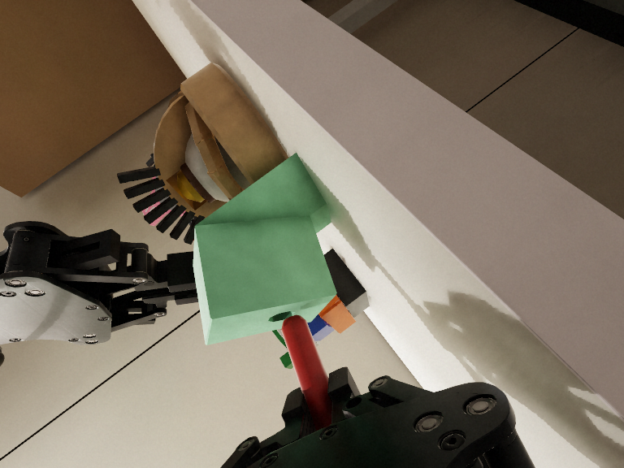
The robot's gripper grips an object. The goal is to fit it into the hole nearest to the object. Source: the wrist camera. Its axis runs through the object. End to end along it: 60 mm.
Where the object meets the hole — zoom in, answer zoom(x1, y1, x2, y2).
zoom(230, 290, 380, 440)
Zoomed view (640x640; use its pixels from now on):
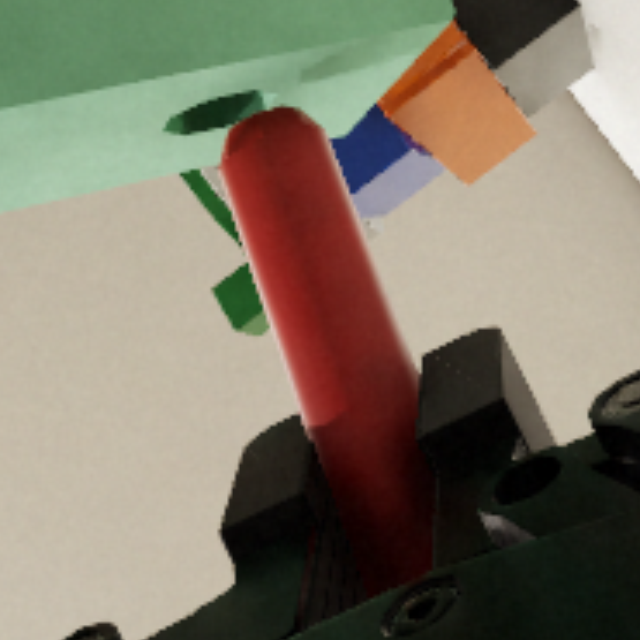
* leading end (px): (261, 122)
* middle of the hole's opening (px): (219, 113)
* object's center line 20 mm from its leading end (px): (336, 328)
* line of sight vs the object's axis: 72°
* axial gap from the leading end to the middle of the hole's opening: 2.7 mm
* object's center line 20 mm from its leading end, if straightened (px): (320, 336)
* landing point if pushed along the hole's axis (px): (254, 95)

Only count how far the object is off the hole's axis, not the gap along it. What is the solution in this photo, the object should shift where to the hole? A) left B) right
A

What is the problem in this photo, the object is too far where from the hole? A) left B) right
B

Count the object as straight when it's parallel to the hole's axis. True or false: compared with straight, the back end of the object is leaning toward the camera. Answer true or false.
true

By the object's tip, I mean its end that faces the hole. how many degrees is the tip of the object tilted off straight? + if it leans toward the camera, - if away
-4°

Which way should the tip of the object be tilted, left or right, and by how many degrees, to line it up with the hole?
Right, 4 degrees

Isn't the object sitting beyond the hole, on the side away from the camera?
No
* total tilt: 6°
